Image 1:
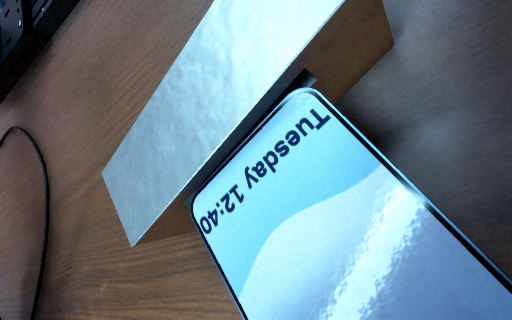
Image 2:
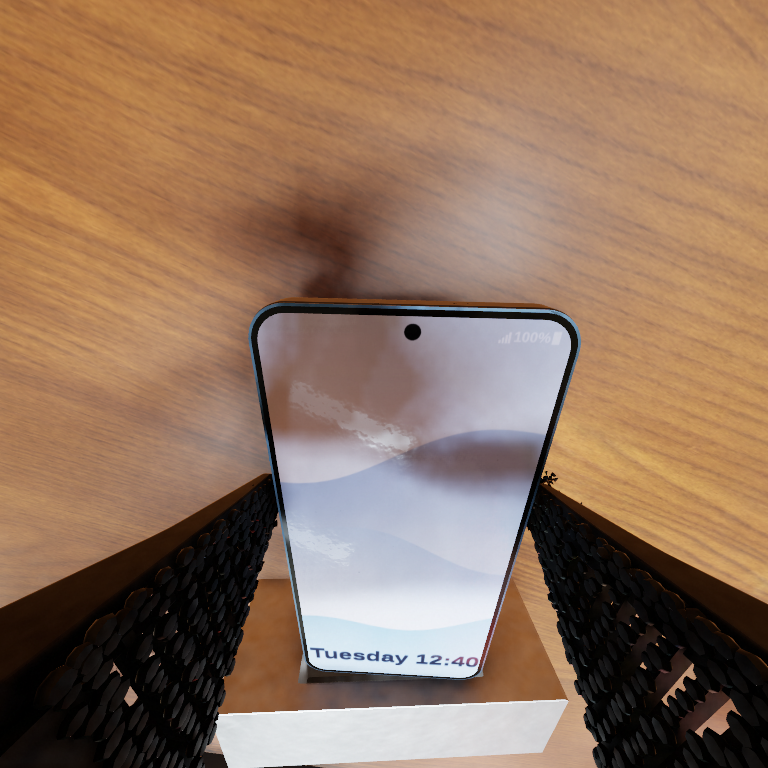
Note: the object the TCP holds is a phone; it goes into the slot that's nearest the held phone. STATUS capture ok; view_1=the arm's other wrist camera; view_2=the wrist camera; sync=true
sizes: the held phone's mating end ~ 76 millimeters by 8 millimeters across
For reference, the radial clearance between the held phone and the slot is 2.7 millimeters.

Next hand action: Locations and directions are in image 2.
Swing the phone's rear end 2° to the far side, pivoting on its leading end. Twist it 5° counterclockwise, as seen from its rear end. Then guide it straight in.
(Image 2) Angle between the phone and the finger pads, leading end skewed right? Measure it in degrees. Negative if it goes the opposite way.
0
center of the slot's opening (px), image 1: (244, 147)
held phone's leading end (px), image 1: (242, 148)
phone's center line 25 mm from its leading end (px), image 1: (275, 194)
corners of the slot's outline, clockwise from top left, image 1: (304, 67), (318, 78), (202, 202), (181, 205)
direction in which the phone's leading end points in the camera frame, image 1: [-0.53, -0.73, 0.43]
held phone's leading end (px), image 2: (391, 664)
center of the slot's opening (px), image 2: (391, 661)
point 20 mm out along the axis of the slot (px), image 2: (393, 634)
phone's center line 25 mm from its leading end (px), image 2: (393, 633)
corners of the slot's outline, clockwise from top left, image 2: (304, 646), (474, 641), (484, 676), (297, 683)
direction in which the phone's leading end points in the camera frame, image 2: [-0.02, 0.91, 0.41]
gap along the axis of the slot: 1 mm
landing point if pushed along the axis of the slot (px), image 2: (391, 665)
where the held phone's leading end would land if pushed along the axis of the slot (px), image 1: (242, 146)
